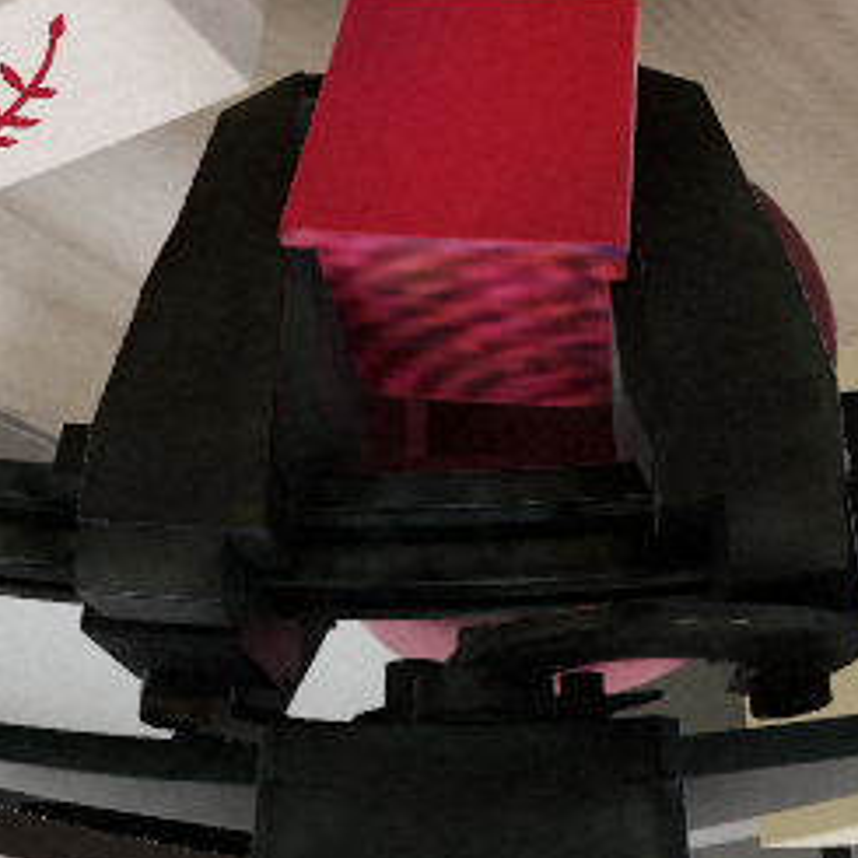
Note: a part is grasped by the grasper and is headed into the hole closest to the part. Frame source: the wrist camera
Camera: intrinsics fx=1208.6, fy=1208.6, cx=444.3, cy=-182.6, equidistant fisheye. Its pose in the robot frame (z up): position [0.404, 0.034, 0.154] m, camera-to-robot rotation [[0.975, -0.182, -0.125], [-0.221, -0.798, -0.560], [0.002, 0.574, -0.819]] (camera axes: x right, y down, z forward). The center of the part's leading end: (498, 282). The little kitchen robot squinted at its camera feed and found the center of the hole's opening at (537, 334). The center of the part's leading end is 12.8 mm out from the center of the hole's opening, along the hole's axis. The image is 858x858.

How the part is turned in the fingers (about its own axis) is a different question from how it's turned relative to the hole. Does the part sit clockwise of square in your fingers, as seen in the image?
Yes
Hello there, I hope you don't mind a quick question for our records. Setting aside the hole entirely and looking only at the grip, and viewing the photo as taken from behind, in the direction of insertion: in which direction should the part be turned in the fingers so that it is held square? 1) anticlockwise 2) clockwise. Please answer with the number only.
1
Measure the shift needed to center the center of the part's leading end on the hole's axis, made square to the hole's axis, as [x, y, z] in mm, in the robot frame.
[3.4, -0.4, -0.8]
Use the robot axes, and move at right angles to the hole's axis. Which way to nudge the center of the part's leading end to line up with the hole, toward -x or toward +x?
+x
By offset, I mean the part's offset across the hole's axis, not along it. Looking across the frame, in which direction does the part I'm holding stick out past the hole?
To the left.
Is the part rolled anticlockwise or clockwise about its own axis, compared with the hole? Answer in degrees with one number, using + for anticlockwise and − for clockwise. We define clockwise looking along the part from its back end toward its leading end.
-8
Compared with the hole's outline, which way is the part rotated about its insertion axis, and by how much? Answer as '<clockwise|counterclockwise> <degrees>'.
clockwise 8
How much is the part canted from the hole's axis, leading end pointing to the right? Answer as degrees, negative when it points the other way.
0
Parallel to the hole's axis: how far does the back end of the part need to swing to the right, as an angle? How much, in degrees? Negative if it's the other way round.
0
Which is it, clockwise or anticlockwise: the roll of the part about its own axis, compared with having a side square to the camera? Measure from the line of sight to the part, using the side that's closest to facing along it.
clockwise
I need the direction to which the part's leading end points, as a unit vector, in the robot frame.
[-0.11, -0.99, 0.02]
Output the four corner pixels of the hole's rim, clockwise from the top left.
(412, 235), (652, 218), (680, 440), (405, 458)
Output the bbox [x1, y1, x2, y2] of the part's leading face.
[338, 171, 640, 410]
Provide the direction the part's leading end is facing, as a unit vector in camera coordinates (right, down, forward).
[0.11, 0.83, 0.55]
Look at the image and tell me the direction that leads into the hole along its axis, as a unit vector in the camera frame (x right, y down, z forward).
[0.11, 0.81, 0.57]
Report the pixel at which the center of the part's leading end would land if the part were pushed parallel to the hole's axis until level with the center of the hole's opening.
(506, 342)
